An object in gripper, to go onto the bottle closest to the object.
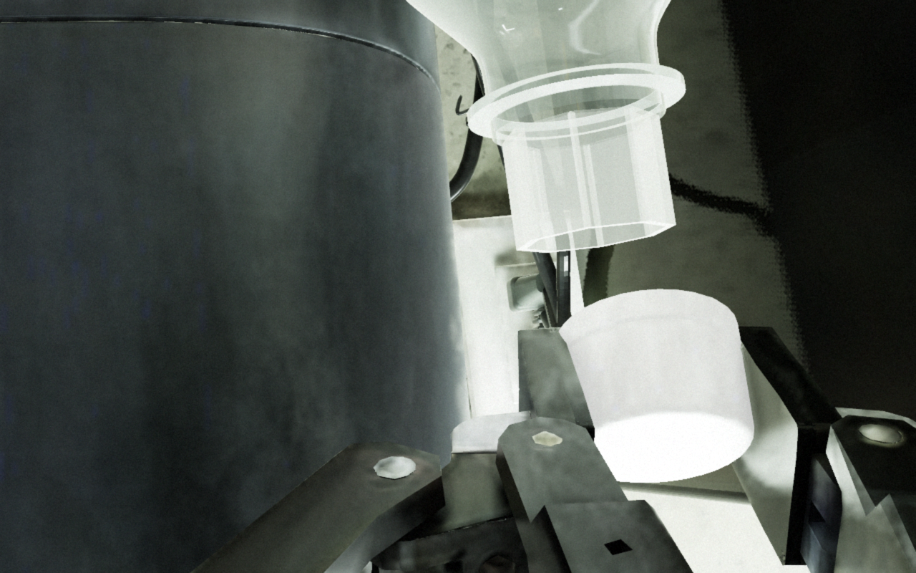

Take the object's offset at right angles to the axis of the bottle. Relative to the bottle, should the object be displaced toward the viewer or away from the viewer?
Toward the viewer
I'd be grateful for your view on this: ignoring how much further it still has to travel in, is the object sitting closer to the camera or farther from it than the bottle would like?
farther
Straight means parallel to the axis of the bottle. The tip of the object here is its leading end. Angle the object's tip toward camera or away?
toward
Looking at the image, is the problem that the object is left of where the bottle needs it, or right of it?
It's right of it.
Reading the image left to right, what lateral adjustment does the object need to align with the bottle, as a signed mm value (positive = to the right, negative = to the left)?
-5.4 mm
